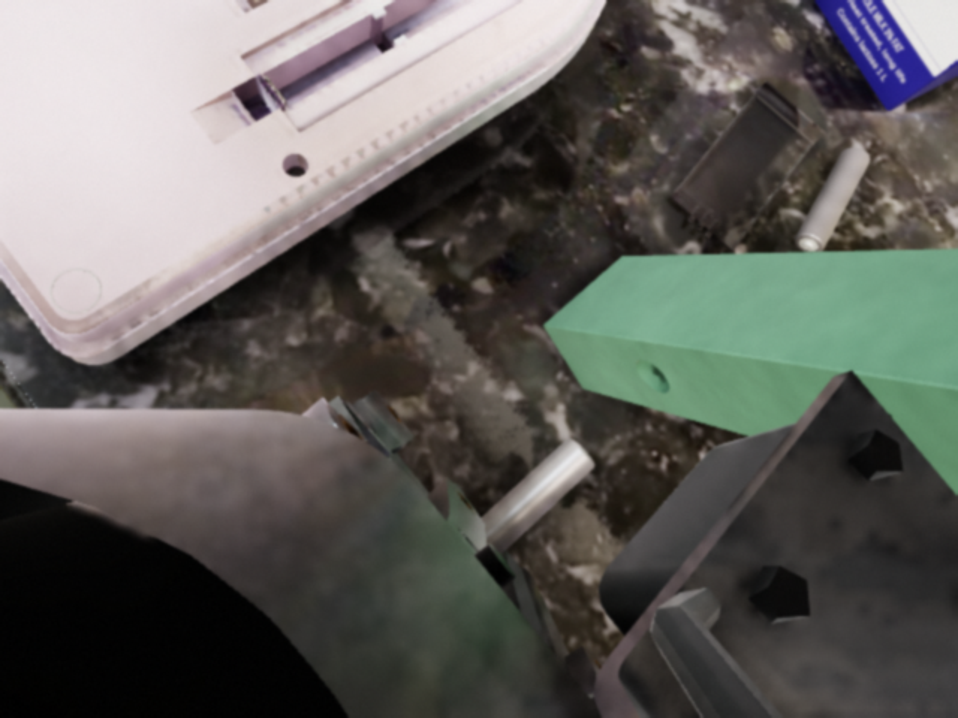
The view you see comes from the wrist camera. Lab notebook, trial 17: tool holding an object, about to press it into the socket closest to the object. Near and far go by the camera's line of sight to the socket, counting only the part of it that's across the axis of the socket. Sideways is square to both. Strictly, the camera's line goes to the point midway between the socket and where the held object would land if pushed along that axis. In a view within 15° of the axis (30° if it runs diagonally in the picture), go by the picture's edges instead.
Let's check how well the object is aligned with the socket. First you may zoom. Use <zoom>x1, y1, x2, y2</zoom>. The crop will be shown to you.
<zoom>510, 330, 760, 580</zoom>
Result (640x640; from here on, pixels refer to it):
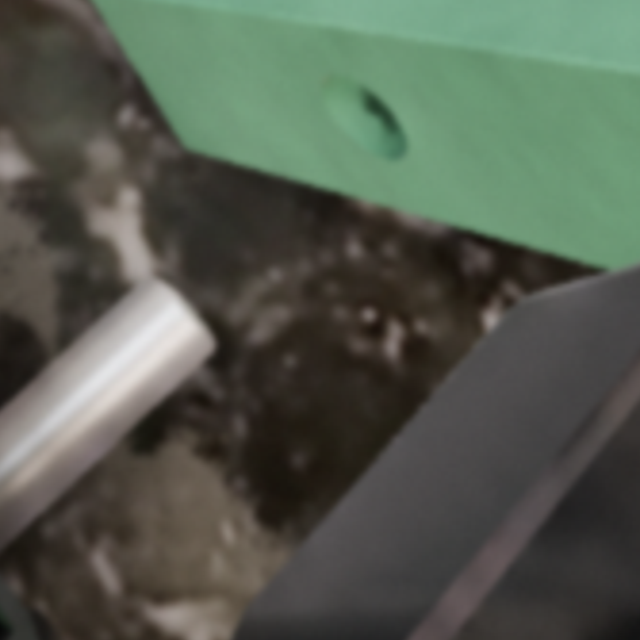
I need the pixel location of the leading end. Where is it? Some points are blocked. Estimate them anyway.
x=185, y=308
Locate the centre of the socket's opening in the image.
x=363, y=117
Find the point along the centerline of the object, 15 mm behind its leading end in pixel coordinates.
x=80, y=406
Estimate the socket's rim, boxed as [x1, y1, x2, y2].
[320, 74, 407, 159]
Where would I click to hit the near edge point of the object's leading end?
x=191, y=303
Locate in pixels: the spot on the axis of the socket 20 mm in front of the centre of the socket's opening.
x=229, y=246
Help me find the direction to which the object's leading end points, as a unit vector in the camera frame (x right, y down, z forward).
[0.75, -0.66, 0.12]
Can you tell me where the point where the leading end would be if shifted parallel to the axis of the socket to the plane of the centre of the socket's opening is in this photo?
x=340, y=159
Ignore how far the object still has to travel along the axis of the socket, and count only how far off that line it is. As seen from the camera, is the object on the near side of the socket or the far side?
far
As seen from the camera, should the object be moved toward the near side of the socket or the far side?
near
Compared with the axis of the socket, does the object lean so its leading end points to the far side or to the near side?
Near side
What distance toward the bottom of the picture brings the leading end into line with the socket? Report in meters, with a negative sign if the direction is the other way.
-0.001
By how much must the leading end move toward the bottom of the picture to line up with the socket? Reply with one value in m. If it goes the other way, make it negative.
-0.001
